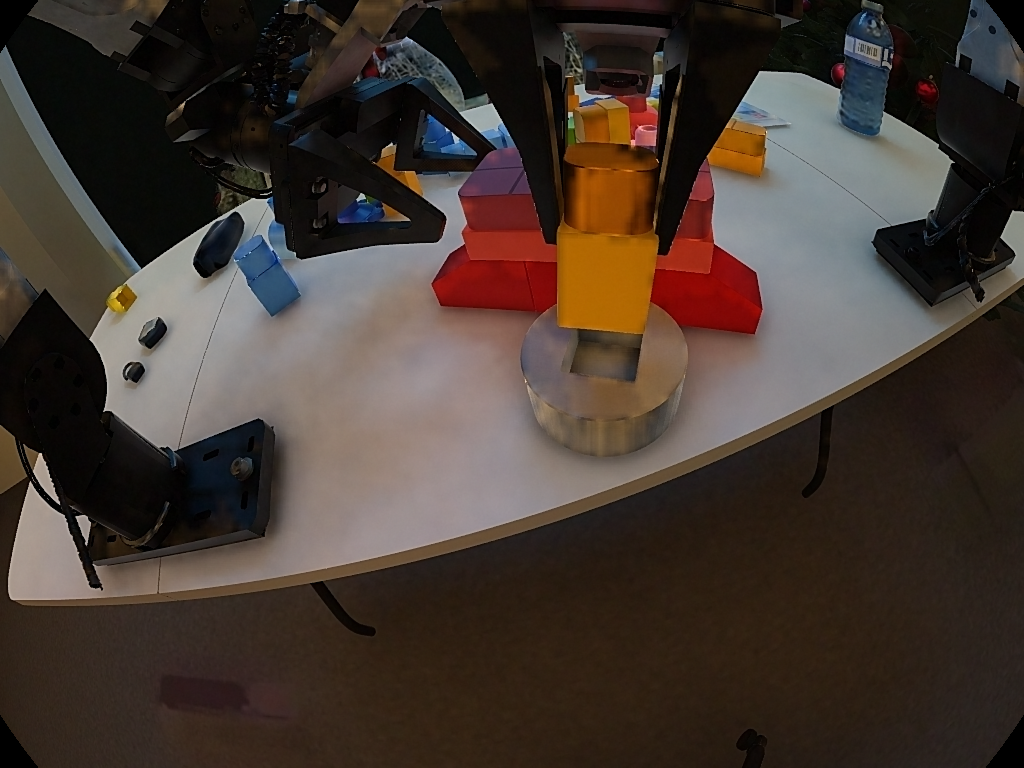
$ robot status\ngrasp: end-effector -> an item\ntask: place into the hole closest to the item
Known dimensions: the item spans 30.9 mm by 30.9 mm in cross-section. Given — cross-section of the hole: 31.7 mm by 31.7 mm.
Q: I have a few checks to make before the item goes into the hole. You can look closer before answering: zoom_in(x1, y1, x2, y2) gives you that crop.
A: zoom_in(450, 150, 810, 510)
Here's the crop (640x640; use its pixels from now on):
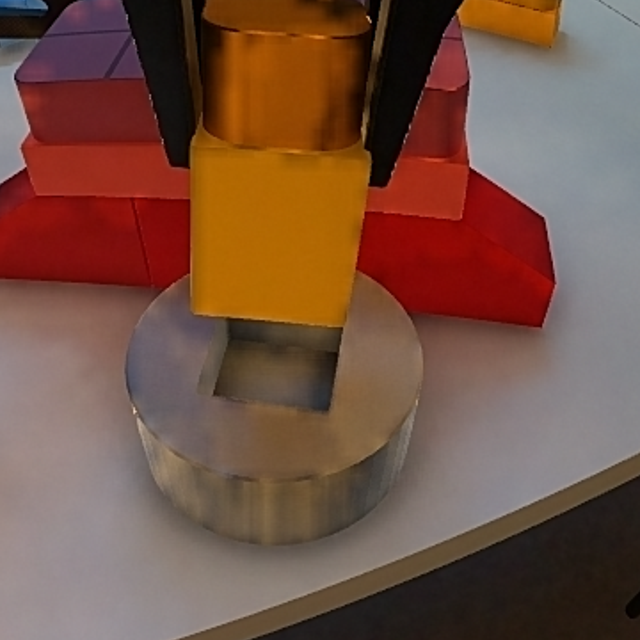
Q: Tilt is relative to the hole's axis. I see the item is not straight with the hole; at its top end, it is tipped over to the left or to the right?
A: It is tipped to the right.
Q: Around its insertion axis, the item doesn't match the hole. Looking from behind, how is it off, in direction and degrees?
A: Counter-clockwise by 8°
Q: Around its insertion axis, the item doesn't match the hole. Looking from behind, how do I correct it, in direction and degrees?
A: Clockwise by 8°
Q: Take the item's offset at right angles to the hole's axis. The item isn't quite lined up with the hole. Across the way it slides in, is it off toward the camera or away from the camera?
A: toward
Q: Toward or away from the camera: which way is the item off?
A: Toward the camera
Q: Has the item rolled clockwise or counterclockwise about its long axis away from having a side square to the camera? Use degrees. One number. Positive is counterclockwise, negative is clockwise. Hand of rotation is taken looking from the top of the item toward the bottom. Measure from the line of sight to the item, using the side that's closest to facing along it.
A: 1
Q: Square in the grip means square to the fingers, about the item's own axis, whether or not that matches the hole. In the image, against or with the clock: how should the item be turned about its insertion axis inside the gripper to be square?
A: with the clock
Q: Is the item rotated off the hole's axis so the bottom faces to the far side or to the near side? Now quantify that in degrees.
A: Near side, 6 degrees
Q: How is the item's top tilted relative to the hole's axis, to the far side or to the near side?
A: Far side
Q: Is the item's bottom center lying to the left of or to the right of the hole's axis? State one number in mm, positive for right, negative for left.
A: 0.3
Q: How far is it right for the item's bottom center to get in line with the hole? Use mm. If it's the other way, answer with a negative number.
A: -0.3
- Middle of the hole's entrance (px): [273, 351]
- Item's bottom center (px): [270, 274]
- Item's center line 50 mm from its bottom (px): [284, 50]
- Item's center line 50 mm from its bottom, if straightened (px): [254, 63]
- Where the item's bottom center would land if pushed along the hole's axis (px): [274, 358]
